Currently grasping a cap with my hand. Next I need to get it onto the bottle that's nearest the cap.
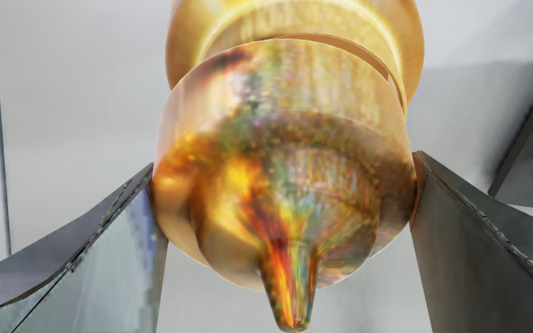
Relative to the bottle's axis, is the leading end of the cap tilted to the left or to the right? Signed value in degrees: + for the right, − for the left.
1.1
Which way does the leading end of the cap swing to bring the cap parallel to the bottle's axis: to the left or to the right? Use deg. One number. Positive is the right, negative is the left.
-1.1
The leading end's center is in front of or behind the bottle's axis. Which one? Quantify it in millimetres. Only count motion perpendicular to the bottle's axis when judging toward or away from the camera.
behind, 0.1 mm
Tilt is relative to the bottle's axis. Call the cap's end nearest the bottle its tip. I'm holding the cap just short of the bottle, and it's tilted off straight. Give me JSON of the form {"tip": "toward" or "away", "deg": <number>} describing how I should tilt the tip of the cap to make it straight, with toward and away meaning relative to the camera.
{"tip": "away", "deg": 5.9}
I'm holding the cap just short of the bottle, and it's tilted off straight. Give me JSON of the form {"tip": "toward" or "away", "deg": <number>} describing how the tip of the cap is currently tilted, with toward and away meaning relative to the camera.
{"tip": "toward", "deg": 5.9}
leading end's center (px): (281, 139)
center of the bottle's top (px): (301, 124)
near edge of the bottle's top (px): (293, 28)
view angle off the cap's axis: 43.3 degrees
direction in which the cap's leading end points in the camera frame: [-0.01, -0.71, 0.70]
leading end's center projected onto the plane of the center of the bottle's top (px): (280, 127)
